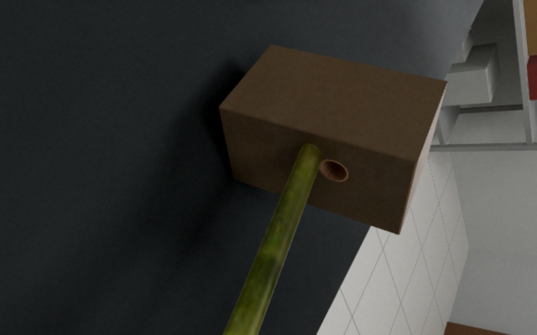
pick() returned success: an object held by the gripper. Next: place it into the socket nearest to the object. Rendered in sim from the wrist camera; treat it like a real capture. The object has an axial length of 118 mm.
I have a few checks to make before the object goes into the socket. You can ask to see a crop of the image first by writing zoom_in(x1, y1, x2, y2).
zoom_in(240, 100, 390, 250)
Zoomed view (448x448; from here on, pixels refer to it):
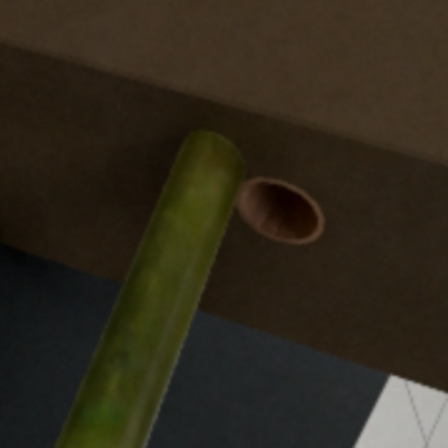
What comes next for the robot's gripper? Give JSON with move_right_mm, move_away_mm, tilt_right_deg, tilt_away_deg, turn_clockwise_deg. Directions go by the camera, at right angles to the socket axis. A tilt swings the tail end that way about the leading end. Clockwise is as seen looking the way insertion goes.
{"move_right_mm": 8.7, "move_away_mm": 4.1, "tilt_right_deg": -5, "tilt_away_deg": 3, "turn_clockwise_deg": 0}
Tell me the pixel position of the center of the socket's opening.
(279, 211)
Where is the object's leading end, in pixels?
(216, 153)
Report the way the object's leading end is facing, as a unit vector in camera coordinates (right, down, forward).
[0.36, -0.69, 0.63]
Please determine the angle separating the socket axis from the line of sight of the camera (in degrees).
51
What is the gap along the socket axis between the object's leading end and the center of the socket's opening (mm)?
0.5
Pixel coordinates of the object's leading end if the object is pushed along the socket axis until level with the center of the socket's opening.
(218, 150)
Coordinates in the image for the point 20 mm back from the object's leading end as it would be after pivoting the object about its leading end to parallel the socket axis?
(135, 291)
